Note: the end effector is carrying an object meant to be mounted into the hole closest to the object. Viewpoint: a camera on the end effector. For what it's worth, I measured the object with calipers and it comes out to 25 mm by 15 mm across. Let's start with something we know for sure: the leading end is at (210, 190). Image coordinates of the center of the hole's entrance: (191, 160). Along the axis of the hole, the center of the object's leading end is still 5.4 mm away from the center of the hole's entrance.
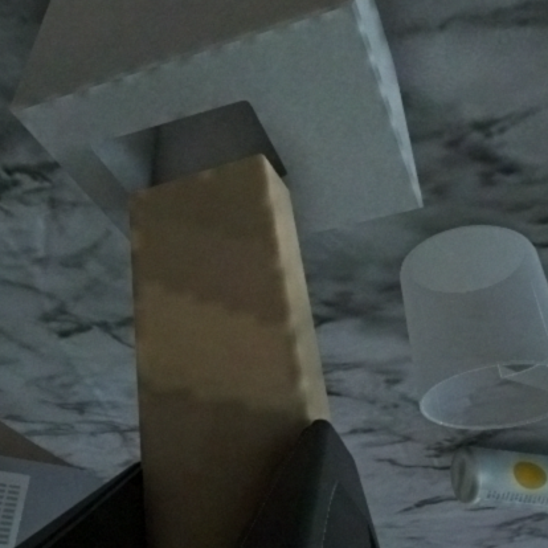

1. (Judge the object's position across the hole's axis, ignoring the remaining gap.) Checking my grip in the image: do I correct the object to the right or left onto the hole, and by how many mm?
Left, 3.8 mm
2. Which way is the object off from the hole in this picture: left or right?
right
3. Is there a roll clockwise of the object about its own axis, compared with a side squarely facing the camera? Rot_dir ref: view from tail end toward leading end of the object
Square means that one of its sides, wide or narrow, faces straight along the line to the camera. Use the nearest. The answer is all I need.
no
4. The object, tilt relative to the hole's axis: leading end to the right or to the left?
left
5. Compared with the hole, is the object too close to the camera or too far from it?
Too far
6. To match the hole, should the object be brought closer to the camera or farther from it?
Closer
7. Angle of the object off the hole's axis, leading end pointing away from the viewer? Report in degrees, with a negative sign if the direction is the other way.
-11
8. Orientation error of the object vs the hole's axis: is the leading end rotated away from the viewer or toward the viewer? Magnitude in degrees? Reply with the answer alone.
11° toward
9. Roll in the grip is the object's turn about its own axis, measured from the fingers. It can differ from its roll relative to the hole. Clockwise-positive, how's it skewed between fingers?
+2°
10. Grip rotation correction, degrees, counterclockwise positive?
+2°
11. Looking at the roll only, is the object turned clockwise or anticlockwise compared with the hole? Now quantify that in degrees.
1° clockwise
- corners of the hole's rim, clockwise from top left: (88, 145), (247, 98), (288, 175), (145, 212)
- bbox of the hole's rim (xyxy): [88, 98, 288, 212]
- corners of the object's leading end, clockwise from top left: (125, 192), (262, 150), (289, 189), (165, 225)
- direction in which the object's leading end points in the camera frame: [-0.16, -0.86, 0.49]
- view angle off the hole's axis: 47°
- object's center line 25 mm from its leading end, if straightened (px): (201, 315)
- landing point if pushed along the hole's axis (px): (212, 168)
